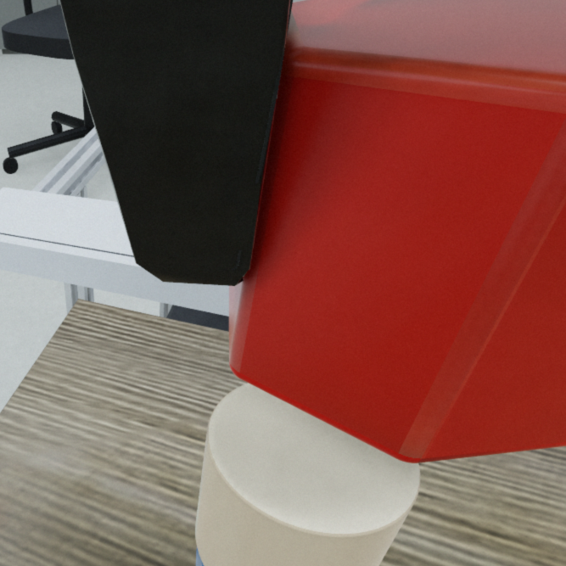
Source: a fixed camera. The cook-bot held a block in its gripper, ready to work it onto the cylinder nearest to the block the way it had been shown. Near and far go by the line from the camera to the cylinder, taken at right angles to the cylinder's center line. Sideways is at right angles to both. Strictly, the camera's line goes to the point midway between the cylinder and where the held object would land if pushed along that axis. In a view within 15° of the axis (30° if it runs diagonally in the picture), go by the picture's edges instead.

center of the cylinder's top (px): x=307, y=444
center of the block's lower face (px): x=374, y=345
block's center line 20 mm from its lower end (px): x=425, y=213
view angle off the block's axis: 51°
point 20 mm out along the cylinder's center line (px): x=338, y=346
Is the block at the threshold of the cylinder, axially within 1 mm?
no
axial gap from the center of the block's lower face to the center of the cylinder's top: 17 mm
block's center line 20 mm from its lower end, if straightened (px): x=422, y=214
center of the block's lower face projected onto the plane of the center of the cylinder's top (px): x=345, y=425
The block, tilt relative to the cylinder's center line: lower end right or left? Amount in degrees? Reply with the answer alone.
1° left
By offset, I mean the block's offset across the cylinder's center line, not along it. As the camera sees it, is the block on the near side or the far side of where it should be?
the far side
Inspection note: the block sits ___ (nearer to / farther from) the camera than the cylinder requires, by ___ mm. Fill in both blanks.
Farther from, 6 mm
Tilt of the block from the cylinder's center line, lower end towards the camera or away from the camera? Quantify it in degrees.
1° towards
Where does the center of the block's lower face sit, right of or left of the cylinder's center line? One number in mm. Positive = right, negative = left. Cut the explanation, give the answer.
+4
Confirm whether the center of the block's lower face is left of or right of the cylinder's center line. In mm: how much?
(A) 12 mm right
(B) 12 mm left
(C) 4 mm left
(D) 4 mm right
D
